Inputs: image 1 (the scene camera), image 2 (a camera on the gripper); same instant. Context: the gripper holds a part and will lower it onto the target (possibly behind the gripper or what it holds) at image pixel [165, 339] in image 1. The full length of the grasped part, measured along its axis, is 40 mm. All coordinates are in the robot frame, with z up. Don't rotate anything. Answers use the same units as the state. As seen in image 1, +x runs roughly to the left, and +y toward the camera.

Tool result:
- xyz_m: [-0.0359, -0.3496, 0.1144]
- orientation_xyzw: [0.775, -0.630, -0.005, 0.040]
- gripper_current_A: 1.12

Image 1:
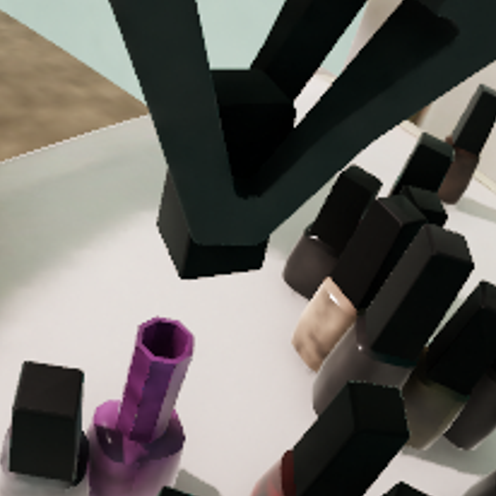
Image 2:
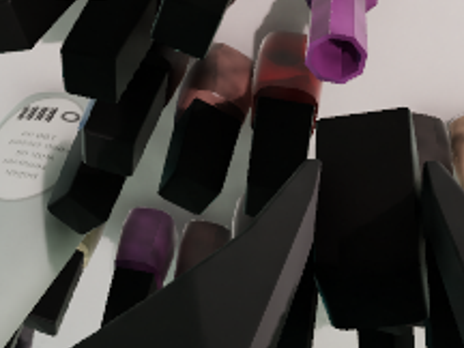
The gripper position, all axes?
[-0.0359, -0.3496, 0.1144]
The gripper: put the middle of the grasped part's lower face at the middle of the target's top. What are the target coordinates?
[-0.0316, -0.3412, 0.0896]
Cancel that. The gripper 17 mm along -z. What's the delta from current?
[0.0000, 0.0000, -0.0170]
